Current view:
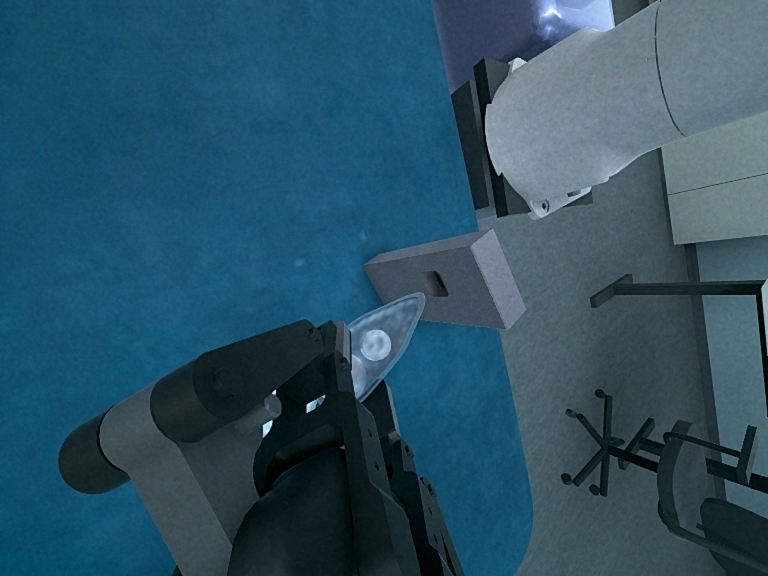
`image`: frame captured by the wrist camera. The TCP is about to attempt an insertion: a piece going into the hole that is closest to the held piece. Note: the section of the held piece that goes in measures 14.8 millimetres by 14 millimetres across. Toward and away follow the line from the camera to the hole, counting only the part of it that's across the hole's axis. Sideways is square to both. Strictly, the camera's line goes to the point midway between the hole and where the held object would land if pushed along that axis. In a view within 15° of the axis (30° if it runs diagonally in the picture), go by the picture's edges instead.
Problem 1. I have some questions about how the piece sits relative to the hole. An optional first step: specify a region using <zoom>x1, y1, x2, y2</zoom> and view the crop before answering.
<zoom>340, 250, 460, 370</zoom>
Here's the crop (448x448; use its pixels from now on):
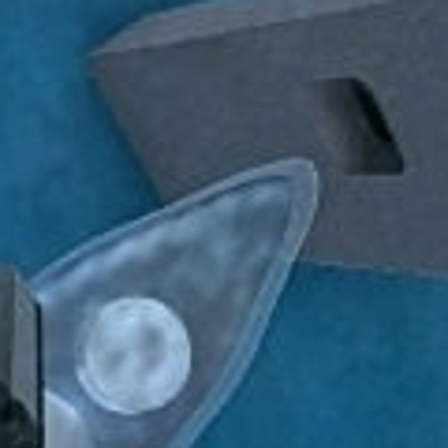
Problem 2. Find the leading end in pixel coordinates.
(299, 172)
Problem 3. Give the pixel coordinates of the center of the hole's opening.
(350, 127)
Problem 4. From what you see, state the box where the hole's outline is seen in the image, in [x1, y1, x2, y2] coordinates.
[292, 75, 411, 175]
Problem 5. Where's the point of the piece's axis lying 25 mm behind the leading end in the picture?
(201, 267)
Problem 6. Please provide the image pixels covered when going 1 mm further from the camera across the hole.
3.3
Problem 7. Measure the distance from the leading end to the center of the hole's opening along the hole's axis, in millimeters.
14
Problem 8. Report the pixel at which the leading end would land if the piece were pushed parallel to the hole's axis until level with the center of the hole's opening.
(352, 128)
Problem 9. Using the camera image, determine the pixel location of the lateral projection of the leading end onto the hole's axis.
(297, 171)
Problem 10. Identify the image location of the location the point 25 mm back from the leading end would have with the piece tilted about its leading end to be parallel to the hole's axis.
(194, 259)
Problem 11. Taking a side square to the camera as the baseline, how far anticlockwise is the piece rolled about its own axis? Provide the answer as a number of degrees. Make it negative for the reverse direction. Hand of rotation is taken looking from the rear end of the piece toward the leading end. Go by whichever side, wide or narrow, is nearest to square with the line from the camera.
-7
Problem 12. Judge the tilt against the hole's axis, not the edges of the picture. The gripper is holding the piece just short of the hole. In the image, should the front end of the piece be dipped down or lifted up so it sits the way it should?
down
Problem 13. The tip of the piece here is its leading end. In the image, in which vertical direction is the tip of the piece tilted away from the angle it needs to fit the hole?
Up
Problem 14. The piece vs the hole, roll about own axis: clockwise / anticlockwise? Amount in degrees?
19 deg anticlockwise
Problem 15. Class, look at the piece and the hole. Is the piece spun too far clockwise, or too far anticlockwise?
anticlockwise
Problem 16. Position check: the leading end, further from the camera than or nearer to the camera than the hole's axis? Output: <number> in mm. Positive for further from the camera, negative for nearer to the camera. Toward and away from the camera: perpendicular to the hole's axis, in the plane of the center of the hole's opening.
0
